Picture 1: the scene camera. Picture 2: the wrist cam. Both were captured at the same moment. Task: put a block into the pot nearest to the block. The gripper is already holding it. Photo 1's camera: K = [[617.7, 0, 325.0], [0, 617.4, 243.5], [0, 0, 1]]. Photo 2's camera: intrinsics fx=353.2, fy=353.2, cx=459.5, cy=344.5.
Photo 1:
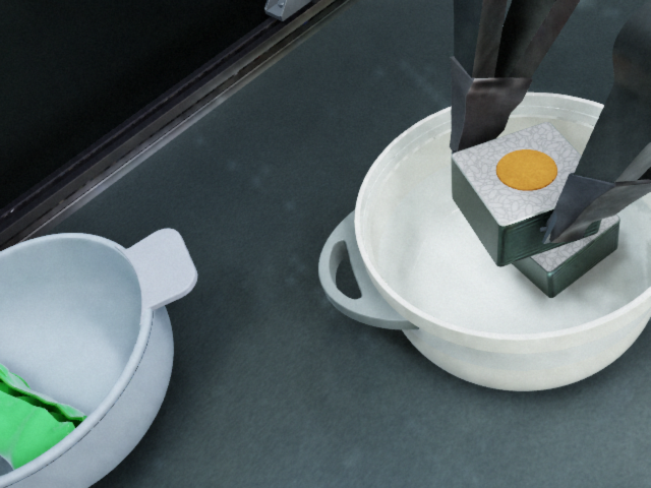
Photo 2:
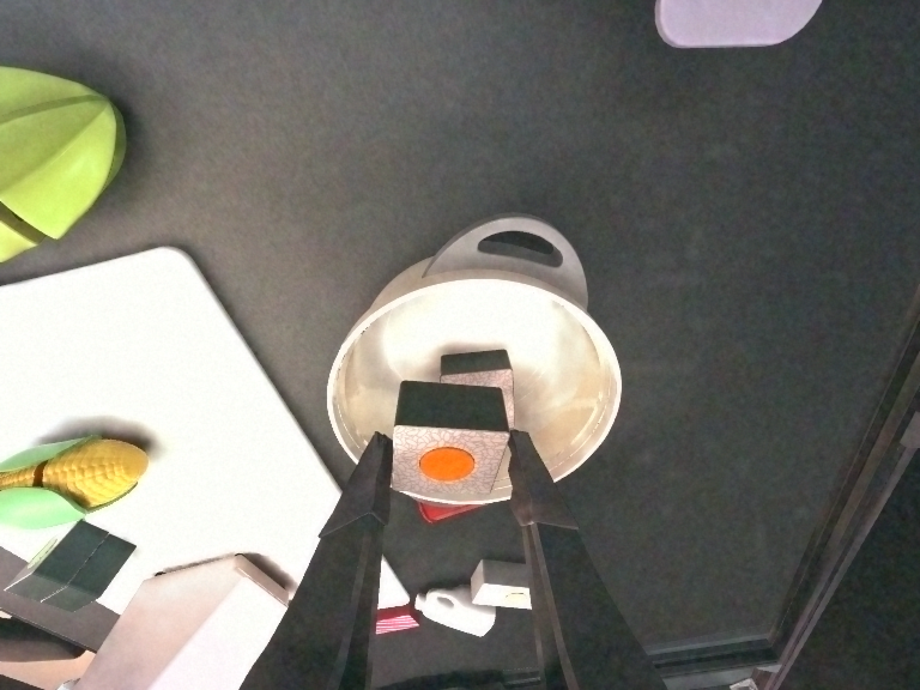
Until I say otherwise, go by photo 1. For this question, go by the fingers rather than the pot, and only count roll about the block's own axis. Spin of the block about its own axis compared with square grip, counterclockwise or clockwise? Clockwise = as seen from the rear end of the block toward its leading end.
Clockwise
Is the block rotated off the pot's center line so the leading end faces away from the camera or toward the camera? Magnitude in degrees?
3.1° toward
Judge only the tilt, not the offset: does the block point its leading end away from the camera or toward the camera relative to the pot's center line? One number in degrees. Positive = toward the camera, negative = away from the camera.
+3.1
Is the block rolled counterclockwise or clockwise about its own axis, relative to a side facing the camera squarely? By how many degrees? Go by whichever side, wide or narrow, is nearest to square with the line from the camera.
33.1° counterclockwise
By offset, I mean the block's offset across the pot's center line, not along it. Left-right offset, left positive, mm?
-4 mm
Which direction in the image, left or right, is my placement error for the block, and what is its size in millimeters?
Right, 4 mm
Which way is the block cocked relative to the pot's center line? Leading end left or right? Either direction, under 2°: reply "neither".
Left
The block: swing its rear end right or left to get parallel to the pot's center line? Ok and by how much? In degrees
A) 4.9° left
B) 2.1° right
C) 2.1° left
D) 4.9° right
A
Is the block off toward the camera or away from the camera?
toward the camera
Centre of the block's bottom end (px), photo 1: (521, 215)
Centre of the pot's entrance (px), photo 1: (510, 197)
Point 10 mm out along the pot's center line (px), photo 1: (510, 178)
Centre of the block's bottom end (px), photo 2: (447, 416)
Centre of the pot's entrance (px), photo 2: (475, 415)
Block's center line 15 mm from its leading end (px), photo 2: (447, 448)
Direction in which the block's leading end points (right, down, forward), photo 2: [-0.03, -0.61, 0.79]
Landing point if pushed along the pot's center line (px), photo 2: (447, 410)
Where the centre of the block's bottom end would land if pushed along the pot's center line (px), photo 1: (521, 221)
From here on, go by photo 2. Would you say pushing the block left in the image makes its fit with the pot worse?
Yes
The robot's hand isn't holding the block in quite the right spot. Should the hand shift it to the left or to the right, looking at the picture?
It should shift it to the right.
